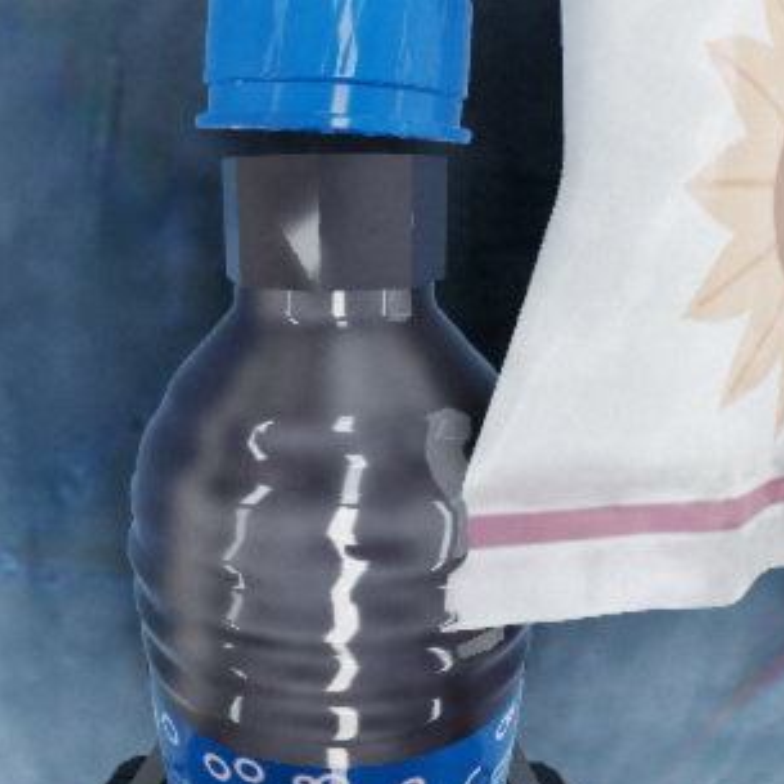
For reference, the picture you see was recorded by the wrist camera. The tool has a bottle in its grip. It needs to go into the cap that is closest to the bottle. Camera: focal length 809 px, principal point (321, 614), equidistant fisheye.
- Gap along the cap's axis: 2.9 mm
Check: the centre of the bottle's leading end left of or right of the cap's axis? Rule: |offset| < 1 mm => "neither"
neither
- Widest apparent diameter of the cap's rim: 210 px
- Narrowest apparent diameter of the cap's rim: 5 px
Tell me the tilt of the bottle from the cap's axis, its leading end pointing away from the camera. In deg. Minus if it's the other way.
1
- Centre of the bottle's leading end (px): (333, 154)
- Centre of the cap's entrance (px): (333, 131)
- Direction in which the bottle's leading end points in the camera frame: [-0.01, -0.85, -0.53]
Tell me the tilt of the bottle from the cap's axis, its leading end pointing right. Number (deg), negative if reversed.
-4
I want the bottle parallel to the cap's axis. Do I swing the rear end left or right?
Left
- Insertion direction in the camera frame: [0.05, -0.83, -0.55]
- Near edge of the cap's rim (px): (333, 129)
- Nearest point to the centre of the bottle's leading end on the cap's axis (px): (331, 154)
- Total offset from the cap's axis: 3.6 mm
